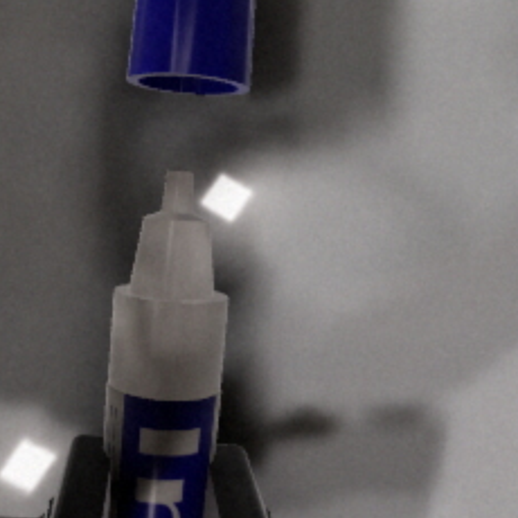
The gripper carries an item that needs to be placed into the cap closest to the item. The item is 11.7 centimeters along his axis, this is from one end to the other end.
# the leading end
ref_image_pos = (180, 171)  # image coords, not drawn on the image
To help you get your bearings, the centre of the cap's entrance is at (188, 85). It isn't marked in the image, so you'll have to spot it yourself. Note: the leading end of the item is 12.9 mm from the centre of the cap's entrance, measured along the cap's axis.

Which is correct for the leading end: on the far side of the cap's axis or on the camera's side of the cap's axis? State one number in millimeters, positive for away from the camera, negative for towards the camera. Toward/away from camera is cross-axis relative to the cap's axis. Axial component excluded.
2.3

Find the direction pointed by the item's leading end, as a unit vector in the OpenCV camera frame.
[0.08, -1.00, 0.03]

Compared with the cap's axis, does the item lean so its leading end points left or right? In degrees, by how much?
left, 0.6°

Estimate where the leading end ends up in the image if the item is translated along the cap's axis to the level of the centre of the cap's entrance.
(187, 87)

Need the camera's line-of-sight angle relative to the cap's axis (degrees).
80.5°

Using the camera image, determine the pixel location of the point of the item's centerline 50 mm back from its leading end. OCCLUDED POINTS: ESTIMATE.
(155, 480)
